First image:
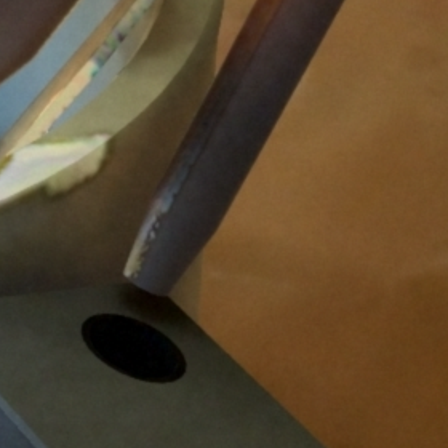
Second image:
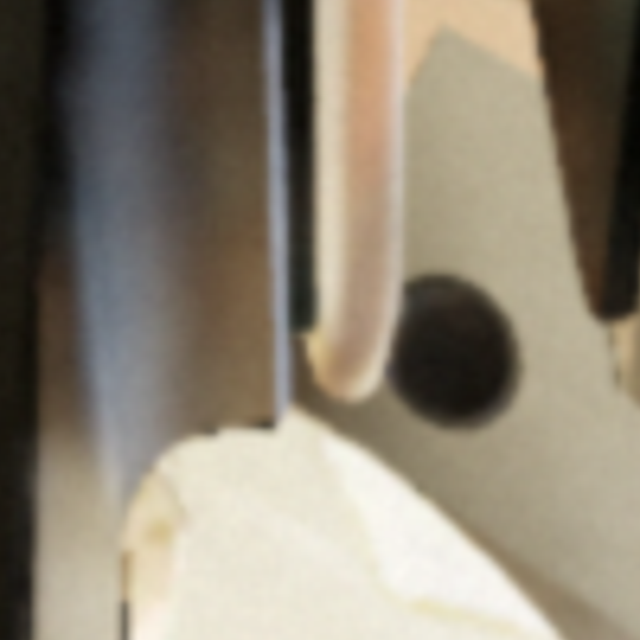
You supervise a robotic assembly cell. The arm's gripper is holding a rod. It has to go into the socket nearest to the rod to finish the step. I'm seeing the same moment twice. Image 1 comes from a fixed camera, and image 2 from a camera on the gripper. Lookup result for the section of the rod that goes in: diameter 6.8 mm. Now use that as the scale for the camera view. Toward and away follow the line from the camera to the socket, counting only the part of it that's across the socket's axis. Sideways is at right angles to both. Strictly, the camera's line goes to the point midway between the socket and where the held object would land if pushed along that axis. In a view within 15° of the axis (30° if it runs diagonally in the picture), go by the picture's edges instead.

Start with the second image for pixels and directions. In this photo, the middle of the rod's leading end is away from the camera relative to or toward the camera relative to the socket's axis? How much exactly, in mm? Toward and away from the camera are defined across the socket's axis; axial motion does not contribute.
toward, 5.6 mm
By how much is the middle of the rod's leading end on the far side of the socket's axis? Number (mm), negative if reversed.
-5.6
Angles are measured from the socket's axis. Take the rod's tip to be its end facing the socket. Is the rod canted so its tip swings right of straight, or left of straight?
Right
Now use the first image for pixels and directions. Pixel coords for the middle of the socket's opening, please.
[133, 347]
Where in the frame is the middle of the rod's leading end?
[146, 282]
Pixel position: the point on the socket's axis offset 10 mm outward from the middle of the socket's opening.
[176, 259]
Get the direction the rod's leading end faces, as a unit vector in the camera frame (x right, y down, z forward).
[-0.40, 0.84, 0.36]
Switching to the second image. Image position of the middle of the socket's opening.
[449, 350]
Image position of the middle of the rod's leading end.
[348, 362]
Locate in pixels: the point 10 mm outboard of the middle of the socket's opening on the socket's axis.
[481, 262]
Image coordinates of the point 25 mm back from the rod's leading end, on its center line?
[346, 116]
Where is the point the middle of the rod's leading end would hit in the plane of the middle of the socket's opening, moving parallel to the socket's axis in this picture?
[342, 382]
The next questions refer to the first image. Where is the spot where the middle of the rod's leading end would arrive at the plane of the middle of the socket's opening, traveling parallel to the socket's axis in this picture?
[137, 302]
